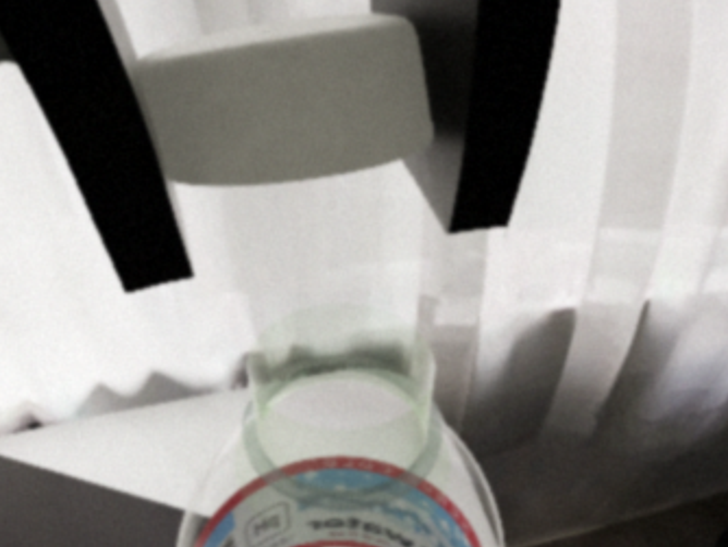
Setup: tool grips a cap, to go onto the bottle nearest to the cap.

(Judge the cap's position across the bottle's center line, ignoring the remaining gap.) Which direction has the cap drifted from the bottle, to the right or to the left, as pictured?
It has drifted to the left.
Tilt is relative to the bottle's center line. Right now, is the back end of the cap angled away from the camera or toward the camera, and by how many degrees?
Away from the camera, 5 degrees
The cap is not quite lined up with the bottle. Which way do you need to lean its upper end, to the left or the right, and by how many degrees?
To the right, 3°
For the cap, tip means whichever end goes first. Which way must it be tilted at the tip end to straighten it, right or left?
left
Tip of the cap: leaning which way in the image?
Right
